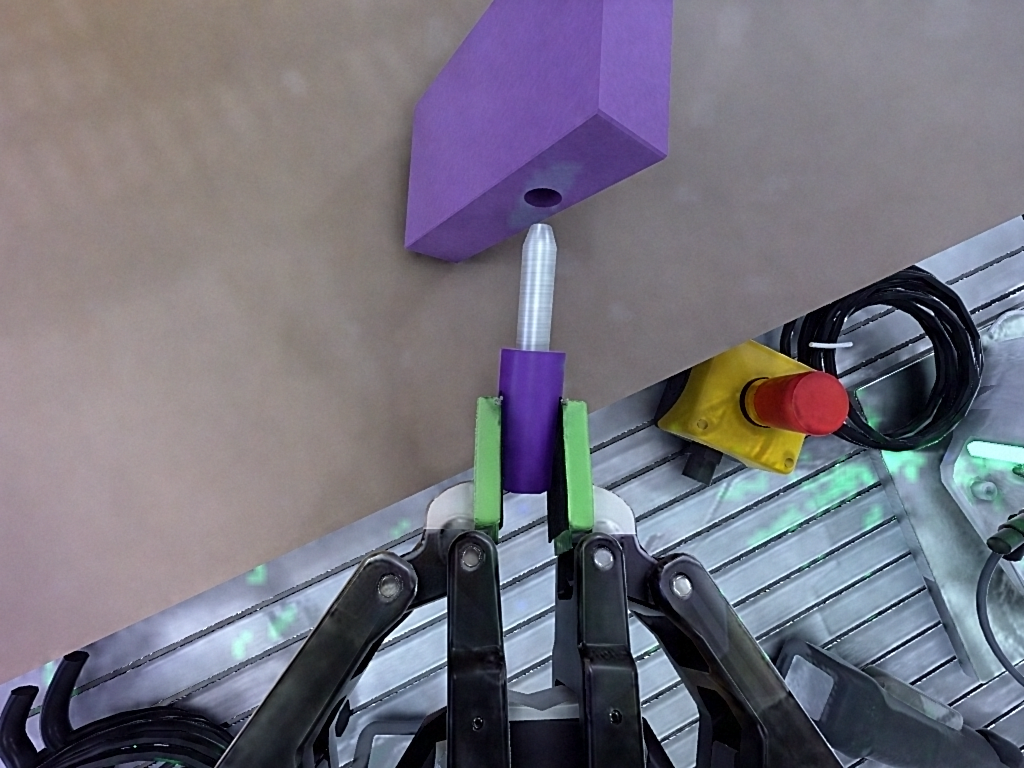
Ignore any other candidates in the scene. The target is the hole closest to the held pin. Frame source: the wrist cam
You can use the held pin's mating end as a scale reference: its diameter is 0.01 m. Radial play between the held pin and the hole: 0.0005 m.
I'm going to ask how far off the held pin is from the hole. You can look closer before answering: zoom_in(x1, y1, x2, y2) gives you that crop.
zoom_in(380, 160, 600, 380)
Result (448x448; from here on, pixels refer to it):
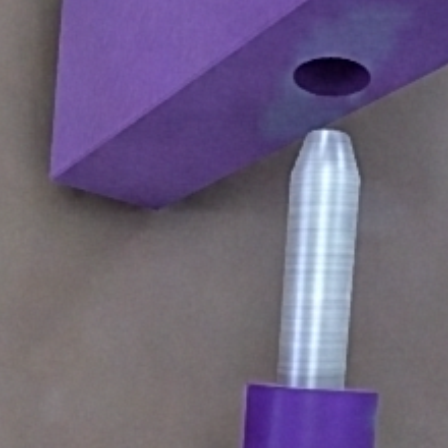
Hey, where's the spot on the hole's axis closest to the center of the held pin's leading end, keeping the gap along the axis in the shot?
(329,127)
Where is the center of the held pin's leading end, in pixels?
(328,134)
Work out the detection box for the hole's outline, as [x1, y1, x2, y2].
[292, 57, 370, 96]
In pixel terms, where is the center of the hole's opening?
(331,77)
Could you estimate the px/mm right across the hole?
7.1
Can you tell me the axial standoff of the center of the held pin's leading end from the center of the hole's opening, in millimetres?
7.1
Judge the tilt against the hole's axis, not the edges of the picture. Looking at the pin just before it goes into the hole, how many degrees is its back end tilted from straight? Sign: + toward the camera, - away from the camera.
-10°
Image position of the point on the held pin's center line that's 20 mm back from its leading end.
(318,275)
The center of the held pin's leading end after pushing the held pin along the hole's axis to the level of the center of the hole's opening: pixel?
(330,86)
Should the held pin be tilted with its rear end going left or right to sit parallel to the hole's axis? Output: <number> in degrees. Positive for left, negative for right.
-1
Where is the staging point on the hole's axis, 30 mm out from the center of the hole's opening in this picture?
(320,286)
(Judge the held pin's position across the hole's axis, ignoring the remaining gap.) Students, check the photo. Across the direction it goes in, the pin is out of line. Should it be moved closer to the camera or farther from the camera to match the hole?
Closer
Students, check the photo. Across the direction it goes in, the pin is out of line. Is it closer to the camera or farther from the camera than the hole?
Farther
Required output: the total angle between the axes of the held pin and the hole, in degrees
10
